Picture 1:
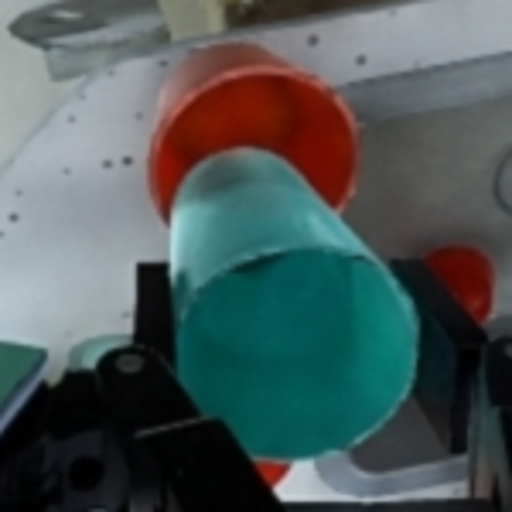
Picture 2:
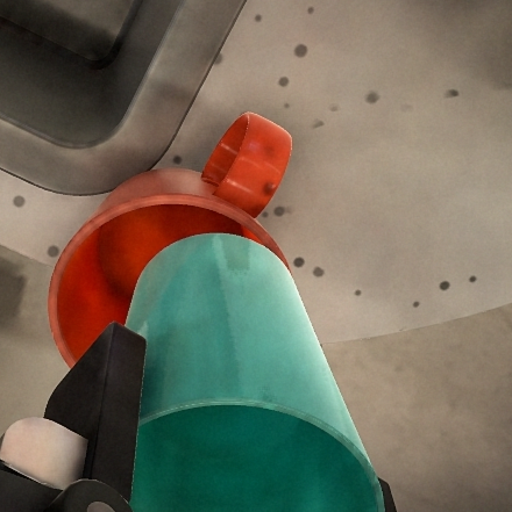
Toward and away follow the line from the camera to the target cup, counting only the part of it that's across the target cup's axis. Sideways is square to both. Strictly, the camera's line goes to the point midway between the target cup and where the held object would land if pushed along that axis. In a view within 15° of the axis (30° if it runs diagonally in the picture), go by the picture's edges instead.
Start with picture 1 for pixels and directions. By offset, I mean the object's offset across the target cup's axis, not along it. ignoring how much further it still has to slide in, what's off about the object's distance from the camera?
it's too far
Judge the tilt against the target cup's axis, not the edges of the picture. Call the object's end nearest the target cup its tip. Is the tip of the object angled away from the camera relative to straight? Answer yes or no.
yes
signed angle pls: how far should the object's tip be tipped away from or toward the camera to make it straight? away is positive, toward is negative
-5°
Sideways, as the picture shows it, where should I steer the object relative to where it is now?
Further right
